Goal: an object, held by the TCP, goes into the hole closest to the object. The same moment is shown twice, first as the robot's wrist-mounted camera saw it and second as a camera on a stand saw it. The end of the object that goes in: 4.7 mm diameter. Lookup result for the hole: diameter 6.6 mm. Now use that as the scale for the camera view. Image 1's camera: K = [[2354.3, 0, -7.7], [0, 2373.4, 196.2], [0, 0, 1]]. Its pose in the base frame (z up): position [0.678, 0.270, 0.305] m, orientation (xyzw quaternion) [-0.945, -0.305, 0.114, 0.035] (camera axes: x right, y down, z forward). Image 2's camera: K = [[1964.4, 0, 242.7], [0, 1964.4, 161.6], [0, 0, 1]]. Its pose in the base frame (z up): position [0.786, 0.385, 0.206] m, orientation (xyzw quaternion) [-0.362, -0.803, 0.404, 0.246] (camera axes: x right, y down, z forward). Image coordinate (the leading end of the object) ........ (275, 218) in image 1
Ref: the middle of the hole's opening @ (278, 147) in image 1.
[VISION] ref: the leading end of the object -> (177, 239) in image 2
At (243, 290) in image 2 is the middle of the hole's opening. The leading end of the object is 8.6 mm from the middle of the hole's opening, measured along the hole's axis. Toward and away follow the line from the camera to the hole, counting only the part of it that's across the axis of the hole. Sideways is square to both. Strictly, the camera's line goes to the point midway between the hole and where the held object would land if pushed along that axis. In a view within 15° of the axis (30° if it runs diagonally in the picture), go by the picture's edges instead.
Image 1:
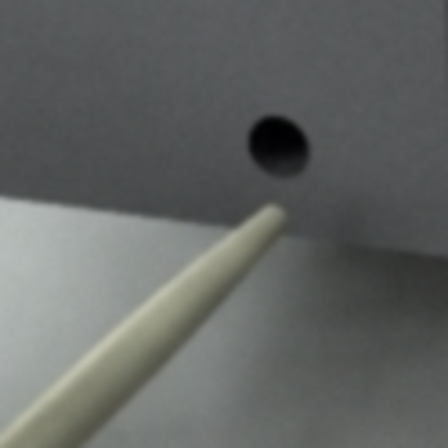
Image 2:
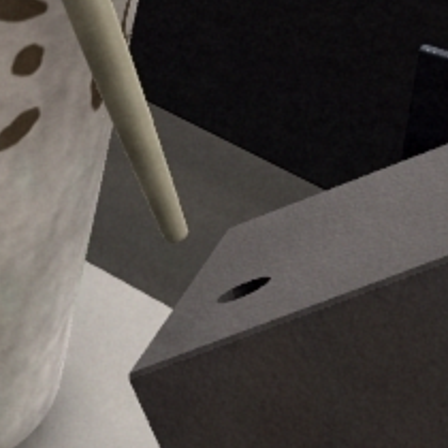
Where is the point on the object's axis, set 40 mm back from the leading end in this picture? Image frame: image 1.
(108, 377)

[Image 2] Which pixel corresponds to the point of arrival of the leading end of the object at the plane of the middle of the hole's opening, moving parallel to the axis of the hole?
(209, 309)

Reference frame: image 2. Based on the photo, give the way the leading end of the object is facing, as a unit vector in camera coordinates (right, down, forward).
[0.33, 0.91, 0.26]

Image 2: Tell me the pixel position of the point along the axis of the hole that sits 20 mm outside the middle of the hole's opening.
(169, 125)

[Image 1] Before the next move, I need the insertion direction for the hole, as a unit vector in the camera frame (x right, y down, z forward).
[0.51, -0.39, 0.77]

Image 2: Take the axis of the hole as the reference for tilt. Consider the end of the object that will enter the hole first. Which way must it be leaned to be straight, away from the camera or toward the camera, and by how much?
Toward the camera, 7°

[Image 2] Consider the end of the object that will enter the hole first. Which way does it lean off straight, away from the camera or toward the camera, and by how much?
Away from the camera, 7°

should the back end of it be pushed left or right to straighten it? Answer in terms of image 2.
left

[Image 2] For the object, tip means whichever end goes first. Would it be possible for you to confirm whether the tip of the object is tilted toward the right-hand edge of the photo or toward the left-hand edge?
It is tilted toward the left-hand edge.

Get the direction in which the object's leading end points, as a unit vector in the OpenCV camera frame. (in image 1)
[0.44, -0.31, 0.84]

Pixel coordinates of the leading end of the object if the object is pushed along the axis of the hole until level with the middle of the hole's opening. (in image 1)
(312, 183)

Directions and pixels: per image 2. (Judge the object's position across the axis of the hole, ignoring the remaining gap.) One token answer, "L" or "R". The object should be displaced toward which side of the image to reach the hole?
R

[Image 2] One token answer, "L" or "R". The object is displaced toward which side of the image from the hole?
L

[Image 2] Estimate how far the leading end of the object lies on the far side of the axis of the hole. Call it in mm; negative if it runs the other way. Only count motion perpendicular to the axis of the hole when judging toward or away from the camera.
-2

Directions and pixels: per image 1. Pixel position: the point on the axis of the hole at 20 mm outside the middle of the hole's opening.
(187, 229)

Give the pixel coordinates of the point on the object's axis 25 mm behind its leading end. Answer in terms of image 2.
(97, 25)

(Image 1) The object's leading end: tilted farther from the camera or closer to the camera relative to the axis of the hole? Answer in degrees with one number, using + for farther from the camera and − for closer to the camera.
7
